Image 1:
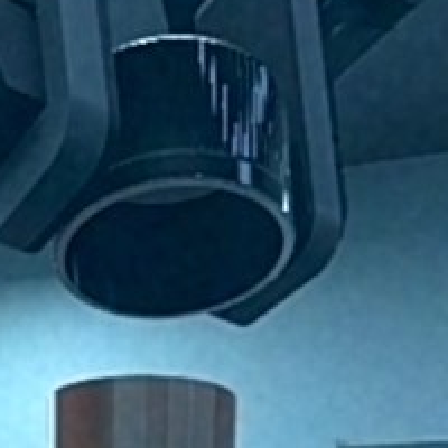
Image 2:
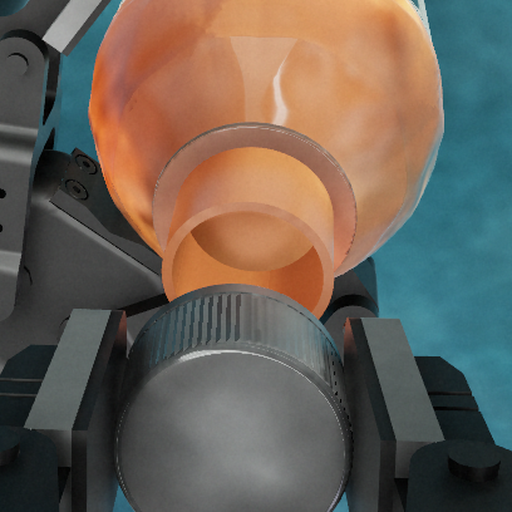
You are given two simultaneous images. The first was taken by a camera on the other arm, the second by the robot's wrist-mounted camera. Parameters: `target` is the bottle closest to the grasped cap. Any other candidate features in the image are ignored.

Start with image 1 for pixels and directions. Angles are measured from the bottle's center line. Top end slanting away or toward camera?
away
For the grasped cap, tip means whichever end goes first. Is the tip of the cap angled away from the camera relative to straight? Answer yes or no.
no
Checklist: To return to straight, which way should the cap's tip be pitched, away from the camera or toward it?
The tip should be pitched 10° away from the camera.
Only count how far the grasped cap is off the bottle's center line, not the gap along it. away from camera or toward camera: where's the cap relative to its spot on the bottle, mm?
toward camera, 5.9 mm
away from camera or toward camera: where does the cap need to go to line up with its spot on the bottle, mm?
away from camera, 5.9 mm
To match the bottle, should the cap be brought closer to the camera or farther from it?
Farther
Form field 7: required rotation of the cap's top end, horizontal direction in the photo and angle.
Right, 4°
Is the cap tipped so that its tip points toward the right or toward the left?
Its tip points toward the right.
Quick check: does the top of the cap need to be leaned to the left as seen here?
No.
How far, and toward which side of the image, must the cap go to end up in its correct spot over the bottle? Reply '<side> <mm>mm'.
left 3.7mm
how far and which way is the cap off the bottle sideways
3.7 mm right
